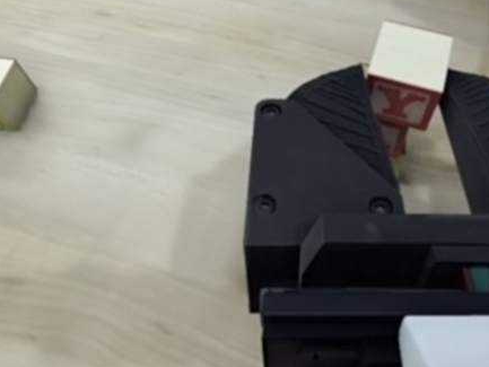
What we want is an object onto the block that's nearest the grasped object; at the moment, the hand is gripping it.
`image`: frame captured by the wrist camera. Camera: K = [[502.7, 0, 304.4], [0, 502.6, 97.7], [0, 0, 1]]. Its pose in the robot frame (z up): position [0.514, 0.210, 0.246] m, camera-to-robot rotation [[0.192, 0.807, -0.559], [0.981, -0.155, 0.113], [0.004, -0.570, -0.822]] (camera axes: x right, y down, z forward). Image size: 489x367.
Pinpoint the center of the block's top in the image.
[382, 93]

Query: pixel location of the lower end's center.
[398, 95]

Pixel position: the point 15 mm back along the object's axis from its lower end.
[405, 75]

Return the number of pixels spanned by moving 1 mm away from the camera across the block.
1.8

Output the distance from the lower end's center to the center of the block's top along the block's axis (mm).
4.2 mm

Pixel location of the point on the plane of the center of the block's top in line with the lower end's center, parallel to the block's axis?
[397, 100]

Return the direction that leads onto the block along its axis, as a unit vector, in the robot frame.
[0.00, 0.00, -1.00]

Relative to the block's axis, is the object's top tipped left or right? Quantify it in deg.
Right, 1°

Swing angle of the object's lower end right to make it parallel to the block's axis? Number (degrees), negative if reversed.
1

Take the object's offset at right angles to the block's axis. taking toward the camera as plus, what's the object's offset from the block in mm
+2.0 mm

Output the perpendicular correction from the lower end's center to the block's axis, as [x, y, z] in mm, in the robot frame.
[-5.3, -5.6, 0.0]

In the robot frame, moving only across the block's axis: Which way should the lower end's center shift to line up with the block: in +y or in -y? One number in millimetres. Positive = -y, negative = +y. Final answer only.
5.6

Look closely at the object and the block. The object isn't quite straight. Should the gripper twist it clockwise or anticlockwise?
anticlockwise

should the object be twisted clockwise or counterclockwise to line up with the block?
counterclockwise

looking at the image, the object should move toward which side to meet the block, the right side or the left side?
the left side

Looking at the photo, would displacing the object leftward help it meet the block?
Yes

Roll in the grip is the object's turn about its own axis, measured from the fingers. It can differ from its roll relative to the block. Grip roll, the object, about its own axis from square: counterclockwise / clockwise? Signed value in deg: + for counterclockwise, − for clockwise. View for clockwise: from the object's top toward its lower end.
-18

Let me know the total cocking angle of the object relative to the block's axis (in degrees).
1°
